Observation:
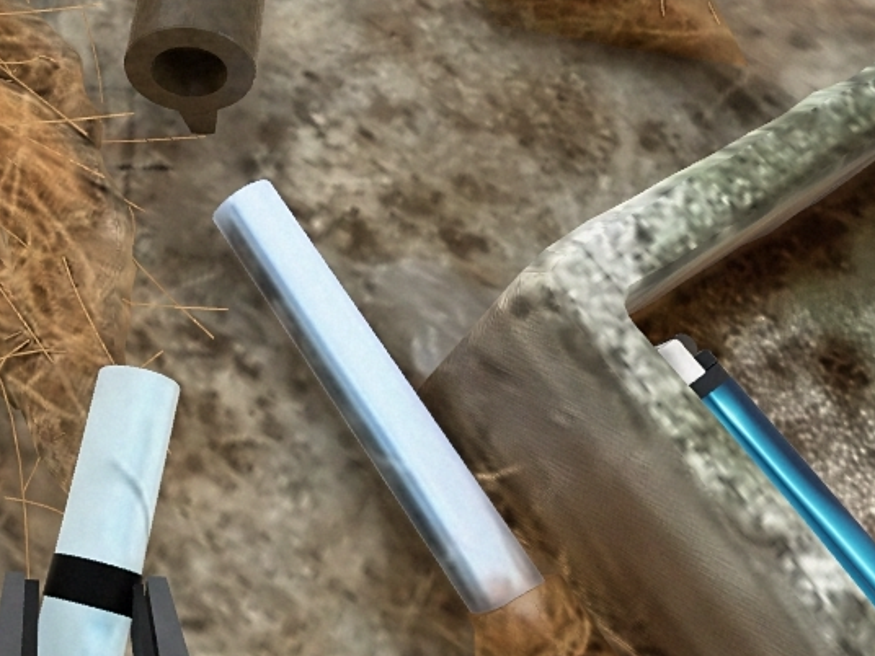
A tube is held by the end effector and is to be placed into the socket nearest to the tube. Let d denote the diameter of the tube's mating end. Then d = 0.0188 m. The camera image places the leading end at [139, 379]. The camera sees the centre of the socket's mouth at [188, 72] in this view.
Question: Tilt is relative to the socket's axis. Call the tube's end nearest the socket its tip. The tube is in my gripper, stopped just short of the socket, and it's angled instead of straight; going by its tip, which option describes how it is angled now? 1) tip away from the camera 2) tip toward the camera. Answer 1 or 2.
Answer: 2
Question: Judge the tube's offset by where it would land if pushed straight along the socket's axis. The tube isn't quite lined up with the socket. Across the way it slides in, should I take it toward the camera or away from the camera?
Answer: away
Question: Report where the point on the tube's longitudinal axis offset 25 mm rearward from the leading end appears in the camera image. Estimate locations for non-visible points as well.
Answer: [115, 486]
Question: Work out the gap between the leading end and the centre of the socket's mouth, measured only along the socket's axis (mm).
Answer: 91.5 mm
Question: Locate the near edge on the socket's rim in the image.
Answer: [192, 46]
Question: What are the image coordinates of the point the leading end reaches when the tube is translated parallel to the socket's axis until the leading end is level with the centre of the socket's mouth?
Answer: [190, 63]
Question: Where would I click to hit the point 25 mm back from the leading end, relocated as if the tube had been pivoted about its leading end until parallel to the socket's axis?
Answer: [122, 486]
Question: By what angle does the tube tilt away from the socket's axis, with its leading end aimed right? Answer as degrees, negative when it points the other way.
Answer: 3
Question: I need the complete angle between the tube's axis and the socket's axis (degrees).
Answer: 5°
